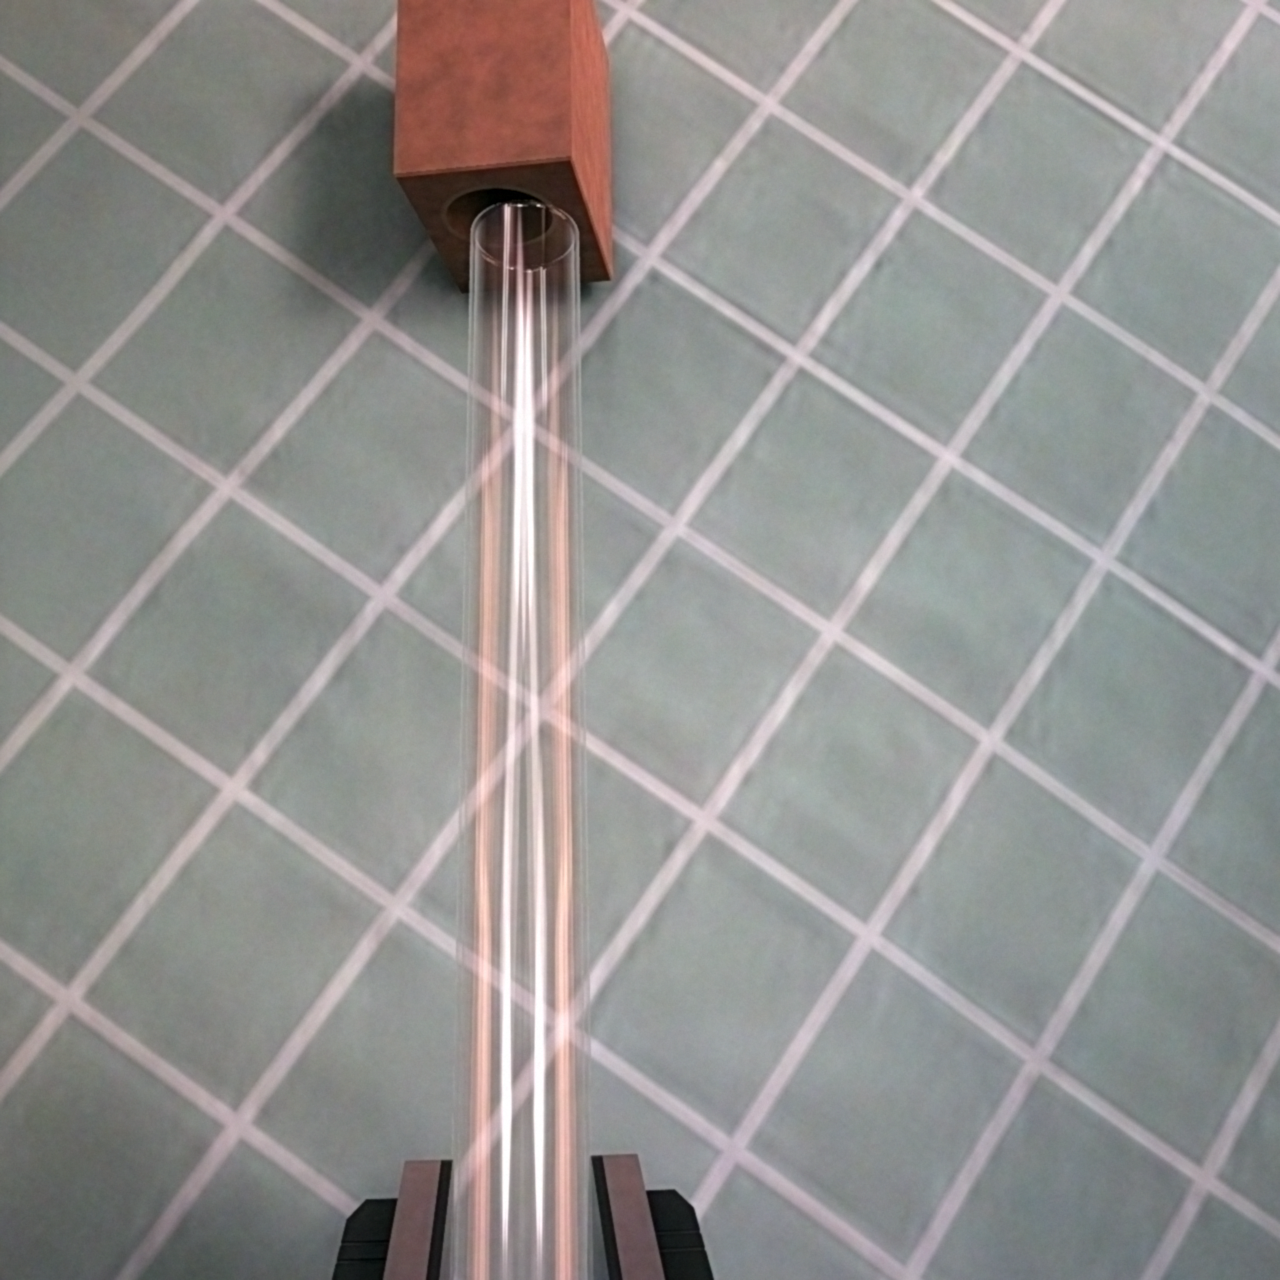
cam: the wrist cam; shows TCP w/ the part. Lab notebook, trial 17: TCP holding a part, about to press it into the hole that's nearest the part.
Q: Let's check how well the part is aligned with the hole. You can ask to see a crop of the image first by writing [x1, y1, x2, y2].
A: [280, 20, 870, 610]
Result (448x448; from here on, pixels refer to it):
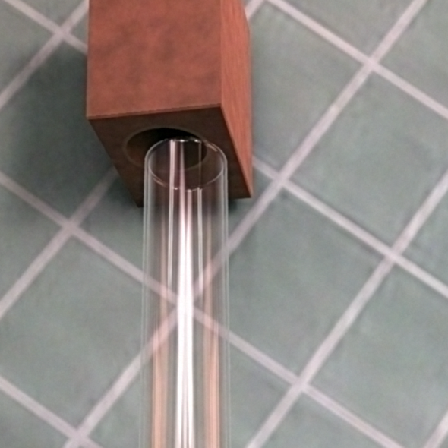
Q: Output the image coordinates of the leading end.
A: (186, 162)
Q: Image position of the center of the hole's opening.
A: (166, 150)
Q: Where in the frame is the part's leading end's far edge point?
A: (185, 187)
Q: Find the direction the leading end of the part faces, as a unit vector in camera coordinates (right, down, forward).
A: [-0.03, -0.93, 0.36]
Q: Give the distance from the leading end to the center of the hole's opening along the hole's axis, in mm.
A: 10.5 mm
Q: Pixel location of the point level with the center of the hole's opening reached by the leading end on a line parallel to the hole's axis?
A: (186, 123)
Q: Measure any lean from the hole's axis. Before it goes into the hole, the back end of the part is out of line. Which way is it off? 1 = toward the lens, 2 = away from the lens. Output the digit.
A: 1
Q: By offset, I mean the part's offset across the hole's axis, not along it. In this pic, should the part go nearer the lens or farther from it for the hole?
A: Farther
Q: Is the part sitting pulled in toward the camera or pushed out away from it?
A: Pulled in toward the camera, 12.4 mm.
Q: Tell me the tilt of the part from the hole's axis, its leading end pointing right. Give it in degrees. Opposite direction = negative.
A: 0
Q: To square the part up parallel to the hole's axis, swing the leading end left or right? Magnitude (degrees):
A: 0 deg
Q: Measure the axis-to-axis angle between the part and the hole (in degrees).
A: 8 deg
